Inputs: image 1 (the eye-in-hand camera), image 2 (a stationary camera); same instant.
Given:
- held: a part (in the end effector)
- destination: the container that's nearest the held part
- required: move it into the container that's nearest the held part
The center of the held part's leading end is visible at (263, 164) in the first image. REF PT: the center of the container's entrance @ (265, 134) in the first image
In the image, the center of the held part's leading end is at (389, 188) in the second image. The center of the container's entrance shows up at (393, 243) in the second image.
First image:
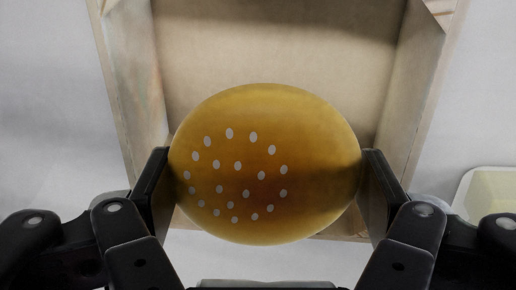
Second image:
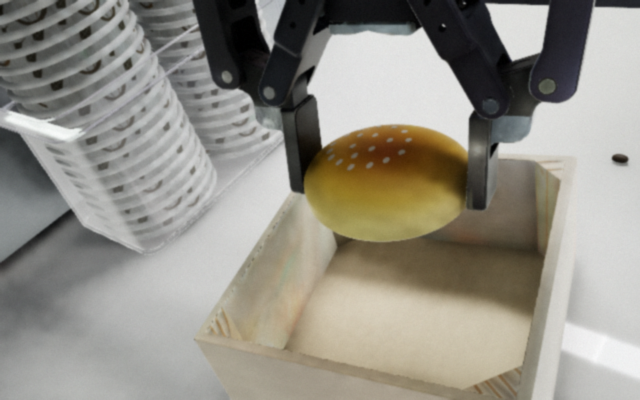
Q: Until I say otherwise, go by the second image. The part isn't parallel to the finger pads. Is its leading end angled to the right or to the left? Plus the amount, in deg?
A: 0°
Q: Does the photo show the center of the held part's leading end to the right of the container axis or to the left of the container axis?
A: right
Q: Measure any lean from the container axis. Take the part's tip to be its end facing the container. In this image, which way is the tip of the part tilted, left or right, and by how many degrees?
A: Left, 6 degrees
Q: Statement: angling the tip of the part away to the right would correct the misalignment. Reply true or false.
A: true
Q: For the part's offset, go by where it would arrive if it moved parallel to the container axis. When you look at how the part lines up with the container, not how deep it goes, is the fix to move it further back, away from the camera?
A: No
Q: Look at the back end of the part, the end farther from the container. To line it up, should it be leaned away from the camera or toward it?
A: Toward it
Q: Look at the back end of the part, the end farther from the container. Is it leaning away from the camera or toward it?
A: Away
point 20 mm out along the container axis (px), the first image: (262, 166)
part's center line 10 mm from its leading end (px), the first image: (264, 181)
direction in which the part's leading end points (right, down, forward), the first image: [0.00, -0.57, 0.82]
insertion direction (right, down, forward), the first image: [0.08, -0.63, 0.77]
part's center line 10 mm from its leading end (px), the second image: (387, 168)
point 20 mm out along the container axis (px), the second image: (385, 208)
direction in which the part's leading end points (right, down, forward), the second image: [0.15, 0.79, 0.60]
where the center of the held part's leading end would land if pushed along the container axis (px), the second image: (400, 233)
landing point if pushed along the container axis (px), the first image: (268, 123)
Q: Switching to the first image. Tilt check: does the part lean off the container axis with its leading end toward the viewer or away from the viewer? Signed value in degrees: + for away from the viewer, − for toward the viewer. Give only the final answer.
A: 4
